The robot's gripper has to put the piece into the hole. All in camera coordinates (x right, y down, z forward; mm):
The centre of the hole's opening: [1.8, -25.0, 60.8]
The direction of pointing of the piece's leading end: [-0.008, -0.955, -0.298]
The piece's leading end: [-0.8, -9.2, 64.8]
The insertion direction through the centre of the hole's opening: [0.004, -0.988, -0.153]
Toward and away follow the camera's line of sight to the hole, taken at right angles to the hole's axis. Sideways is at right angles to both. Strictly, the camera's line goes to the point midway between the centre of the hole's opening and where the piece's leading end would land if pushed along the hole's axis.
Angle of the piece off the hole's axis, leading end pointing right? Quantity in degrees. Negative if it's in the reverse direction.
-1

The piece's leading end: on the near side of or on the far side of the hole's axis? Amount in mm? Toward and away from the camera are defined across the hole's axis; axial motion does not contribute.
Far side, 1.5 mm

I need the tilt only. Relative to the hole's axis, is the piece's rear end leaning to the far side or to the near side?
Far side

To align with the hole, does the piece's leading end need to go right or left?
Right
